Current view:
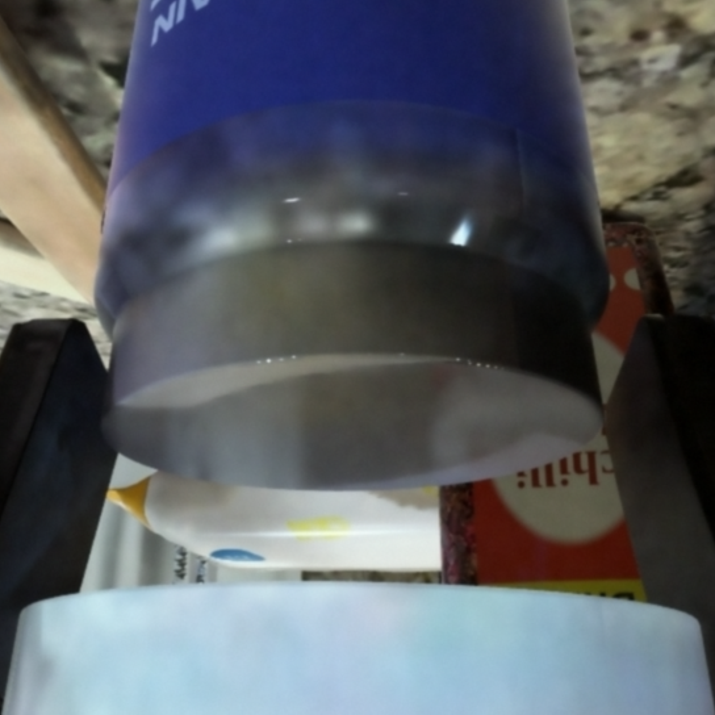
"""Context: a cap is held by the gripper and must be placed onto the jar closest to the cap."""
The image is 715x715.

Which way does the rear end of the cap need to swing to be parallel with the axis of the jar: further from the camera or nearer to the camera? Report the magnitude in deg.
further, 3°
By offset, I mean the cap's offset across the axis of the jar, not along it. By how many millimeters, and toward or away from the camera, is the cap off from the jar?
2.9 mm toward the camera.
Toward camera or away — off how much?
2.9 mm toward the camera.
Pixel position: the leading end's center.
(353, 624)
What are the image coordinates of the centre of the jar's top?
(350, 446)
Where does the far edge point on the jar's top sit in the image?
(351, 494)
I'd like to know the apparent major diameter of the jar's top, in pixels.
507 px
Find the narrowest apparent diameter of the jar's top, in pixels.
133 px
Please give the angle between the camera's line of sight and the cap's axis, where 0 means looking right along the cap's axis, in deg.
85°
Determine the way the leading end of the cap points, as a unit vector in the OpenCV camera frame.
[0.02, -0.87, 0.49]
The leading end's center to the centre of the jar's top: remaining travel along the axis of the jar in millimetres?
19.6 mm
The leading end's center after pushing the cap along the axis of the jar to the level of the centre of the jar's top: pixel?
(350, 440)
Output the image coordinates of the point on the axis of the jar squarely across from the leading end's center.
(353, 625)
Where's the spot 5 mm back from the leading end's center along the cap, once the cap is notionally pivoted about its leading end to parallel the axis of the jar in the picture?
(354, 678)
